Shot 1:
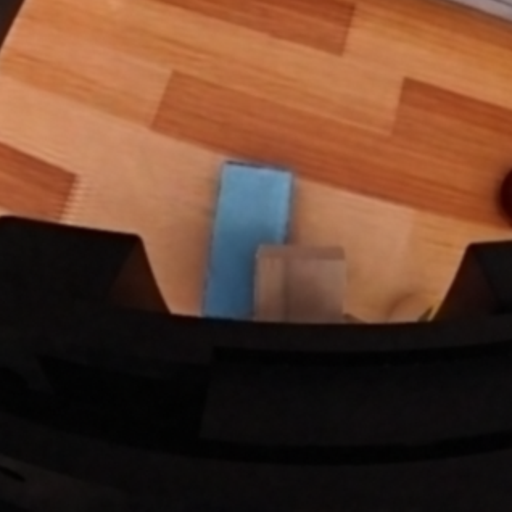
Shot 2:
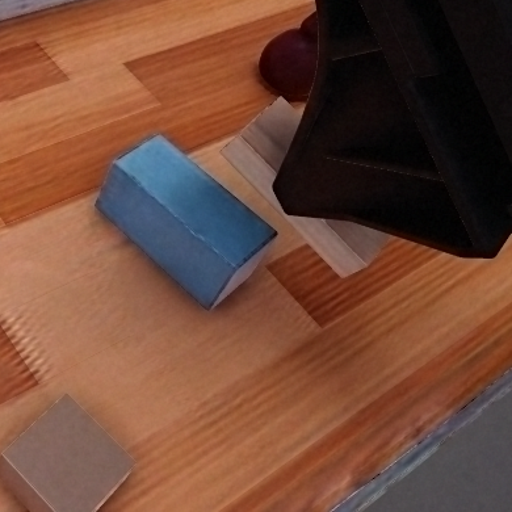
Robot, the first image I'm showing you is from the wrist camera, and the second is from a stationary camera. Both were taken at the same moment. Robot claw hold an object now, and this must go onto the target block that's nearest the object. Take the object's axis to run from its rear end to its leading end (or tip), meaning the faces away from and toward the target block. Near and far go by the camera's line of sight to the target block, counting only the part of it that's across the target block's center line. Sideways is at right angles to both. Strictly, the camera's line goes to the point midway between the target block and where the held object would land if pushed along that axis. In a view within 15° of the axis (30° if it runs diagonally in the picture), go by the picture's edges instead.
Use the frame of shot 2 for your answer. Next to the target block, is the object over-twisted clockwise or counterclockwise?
counterclockwise

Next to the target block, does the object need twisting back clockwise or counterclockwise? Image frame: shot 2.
clockwise

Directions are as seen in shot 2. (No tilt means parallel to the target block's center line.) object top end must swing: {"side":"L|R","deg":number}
{"side":"L","deg":14}

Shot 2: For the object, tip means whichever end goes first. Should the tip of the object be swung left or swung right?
It should be swung right.

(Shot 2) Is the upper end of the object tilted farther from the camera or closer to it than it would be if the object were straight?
closer

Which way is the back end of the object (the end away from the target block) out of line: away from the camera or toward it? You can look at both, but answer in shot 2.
Toward it

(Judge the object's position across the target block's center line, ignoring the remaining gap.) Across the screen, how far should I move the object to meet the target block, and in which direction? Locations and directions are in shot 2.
30.8 mm to the left

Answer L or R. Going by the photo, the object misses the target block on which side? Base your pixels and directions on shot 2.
R
